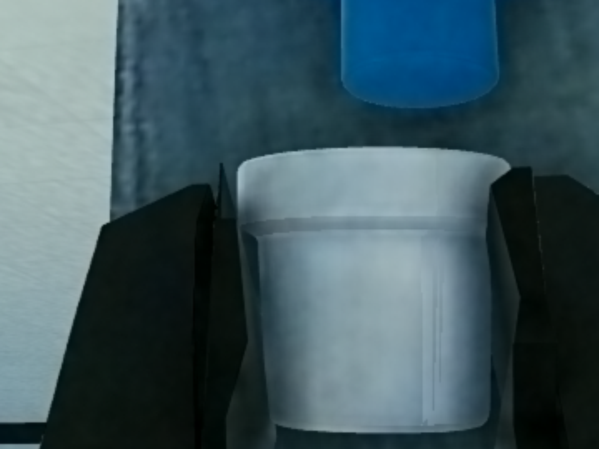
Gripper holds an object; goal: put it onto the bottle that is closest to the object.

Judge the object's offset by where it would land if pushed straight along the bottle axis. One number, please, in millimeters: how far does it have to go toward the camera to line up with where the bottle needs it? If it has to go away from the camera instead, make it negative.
-3.6 mm

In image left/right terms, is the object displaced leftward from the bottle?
Yes

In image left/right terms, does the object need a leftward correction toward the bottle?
No

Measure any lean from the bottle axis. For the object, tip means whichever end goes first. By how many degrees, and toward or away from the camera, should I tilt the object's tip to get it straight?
10 degrees, away from the camera.

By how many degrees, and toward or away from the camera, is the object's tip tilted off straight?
10 degrees, toward the camera.
